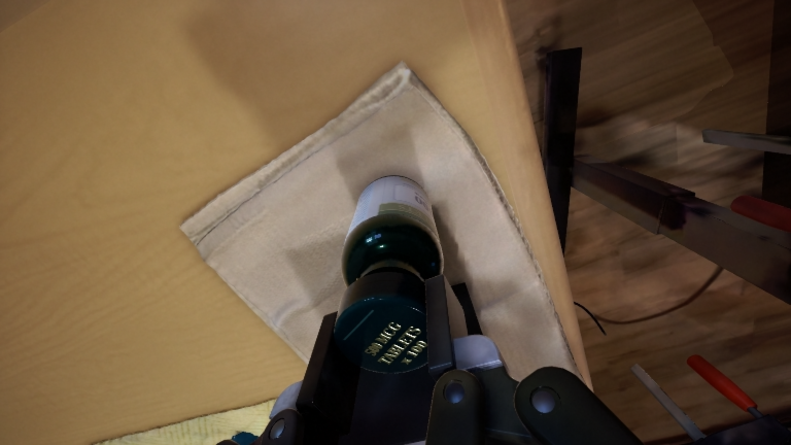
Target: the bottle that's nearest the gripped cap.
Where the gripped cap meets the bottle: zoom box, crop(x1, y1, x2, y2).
crop(290, 230, 460, 400)
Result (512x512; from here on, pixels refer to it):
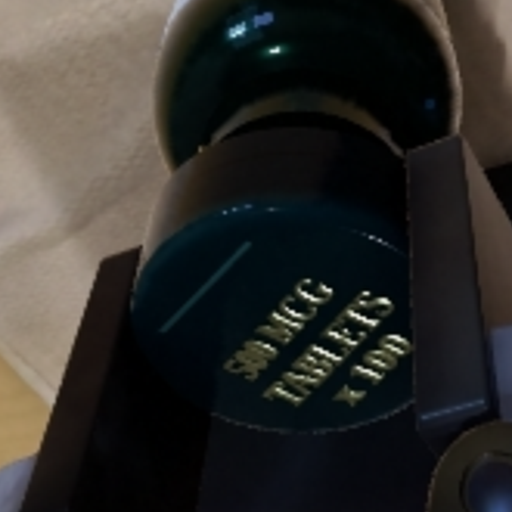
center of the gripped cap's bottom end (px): (300, 244)
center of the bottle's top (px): (301, 207)
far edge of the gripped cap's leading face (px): (295, 346)
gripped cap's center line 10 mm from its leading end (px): (297, 305)
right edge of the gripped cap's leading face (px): (452, 251)
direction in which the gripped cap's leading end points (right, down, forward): [0.02, -0.49, 0.87]
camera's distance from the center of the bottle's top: 12.8 cm
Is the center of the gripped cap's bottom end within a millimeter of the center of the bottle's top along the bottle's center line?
no
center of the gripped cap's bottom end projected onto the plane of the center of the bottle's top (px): (301, 217)
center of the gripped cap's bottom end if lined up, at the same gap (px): (300, 234)
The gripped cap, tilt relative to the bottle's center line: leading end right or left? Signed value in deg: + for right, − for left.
0
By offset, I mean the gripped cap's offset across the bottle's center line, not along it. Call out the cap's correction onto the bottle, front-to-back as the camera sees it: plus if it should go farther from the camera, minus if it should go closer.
-2 mm
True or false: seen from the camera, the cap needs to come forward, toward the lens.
True
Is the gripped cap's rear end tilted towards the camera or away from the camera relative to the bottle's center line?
away
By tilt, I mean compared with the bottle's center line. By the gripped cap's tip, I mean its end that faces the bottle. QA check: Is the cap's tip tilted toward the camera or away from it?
The tip is tilted 6° toward the camera.
